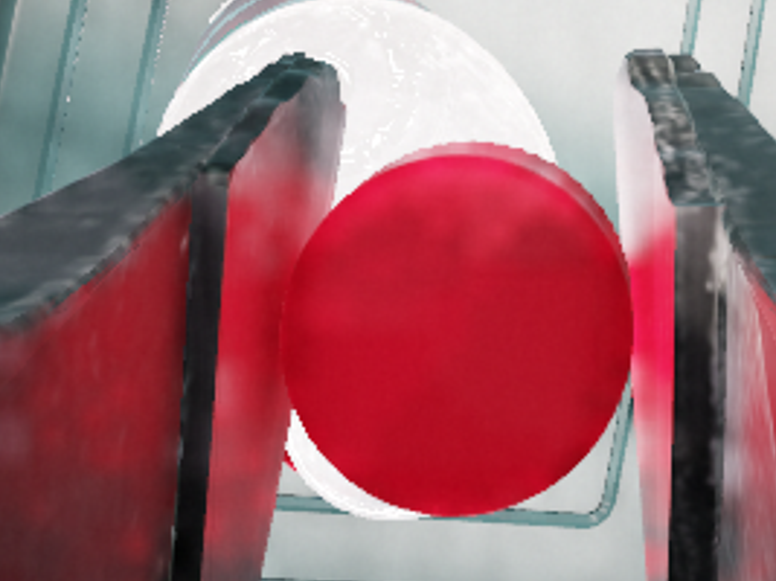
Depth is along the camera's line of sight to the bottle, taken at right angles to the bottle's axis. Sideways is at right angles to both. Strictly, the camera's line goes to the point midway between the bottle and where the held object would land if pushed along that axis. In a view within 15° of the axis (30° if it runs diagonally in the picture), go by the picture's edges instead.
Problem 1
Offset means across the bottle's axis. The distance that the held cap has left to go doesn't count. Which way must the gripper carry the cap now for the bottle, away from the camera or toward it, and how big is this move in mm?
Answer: Away from the camera, 8 mm.
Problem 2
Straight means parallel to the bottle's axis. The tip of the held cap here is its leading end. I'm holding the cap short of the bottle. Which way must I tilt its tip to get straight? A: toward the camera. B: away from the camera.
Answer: A
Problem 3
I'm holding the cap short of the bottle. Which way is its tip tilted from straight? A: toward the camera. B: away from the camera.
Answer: B
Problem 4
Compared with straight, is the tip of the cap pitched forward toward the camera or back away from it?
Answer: The tip is pitched back away from the camera.
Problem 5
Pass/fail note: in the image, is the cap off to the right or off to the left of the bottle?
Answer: Off to the right
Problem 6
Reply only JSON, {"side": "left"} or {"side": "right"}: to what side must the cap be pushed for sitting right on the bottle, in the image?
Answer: {"side": "left"}
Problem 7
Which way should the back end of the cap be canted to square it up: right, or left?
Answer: It should be canted right.
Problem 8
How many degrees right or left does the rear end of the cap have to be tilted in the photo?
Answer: 10.8° right.
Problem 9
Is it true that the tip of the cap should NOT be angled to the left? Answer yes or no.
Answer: no
